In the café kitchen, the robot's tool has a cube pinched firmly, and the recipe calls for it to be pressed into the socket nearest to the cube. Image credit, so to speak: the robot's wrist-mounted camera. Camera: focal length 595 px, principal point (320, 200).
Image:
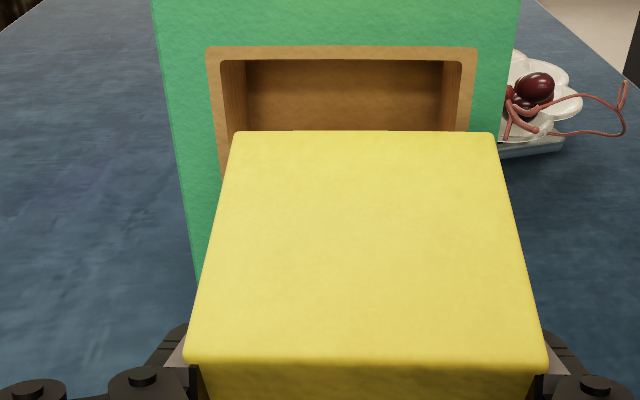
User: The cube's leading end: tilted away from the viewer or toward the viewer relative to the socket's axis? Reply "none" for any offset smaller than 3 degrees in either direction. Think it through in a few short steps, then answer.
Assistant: If it were straight, the cube would be seen about 35° from end-on
It's seen about 46° from end-on
Its tail end leans 46 - 35 = 11° away from the viewer, so its leading end points toward the viewer
Final answer: Toward
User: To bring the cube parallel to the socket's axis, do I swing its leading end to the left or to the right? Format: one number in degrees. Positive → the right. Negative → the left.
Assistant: +1
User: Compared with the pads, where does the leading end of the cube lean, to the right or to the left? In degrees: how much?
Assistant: 0 degrees
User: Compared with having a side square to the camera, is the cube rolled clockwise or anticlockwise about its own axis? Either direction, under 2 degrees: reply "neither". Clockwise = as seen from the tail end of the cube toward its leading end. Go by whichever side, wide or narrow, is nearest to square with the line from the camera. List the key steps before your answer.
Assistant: Across its leading end, its midline runs from (247, 219) to (473, 222)
Square to the camera, that would run from (248, 220) to (473, 220)
So it's rolled about 1° clockwise
Final answer: neither
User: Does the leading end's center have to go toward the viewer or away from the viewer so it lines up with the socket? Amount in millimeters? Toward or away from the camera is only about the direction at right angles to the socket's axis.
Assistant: 9.8 mm toward
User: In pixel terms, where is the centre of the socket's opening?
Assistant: (339, 167)
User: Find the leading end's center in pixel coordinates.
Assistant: (359, 220)
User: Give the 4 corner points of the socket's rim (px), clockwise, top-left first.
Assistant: (218, 58), (464, 60), (439, 257), (240, 252)
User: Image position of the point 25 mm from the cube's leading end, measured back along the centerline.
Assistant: (359, 284)
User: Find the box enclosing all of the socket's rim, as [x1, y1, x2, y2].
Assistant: [218, 58, 464, 257]
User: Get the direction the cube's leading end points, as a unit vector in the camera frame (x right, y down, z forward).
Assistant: [0.05, -0.69, 0.72]
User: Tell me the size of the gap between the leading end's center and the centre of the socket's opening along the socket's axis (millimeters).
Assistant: 15.6
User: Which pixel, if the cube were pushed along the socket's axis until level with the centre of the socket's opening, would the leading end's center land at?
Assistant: (359, 193)
